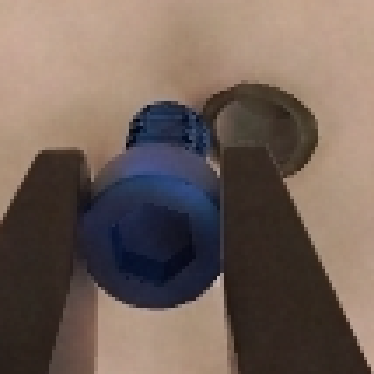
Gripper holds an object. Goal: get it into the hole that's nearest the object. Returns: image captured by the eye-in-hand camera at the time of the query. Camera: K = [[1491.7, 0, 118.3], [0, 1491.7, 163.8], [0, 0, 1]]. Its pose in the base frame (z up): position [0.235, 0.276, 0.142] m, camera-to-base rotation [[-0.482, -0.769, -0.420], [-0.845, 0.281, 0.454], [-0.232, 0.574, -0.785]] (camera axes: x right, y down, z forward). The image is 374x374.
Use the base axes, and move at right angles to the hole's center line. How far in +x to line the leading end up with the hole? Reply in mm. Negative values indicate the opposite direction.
-5.0
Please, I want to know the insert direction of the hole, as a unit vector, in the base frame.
[0.00, 0.00, -1.00]
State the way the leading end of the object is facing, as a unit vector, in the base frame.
[-0.17, 0.27, -0.95]
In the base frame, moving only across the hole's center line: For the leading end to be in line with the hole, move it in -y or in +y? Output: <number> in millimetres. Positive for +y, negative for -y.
-7.0
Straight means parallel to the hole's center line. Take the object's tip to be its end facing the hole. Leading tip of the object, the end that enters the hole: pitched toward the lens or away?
Away
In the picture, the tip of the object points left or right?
left
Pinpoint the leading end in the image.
[168, 137]
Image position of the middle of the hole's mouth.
[257, 133]
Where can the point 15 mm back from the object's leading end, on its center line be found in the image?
[162, 188]
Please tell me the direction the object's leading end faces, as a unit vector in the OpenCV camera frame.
[0.07, -0.33, 0.94]
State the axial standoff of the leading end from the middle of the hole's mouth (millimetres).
4.1
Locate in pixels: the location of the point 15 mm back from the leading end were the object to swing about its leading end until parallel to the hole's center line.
[136, 226]
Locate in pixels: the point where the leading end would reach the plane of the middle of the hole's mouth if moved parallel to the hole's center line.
[176, 116]
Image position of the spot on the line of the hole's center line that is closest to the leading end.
[250, 156]
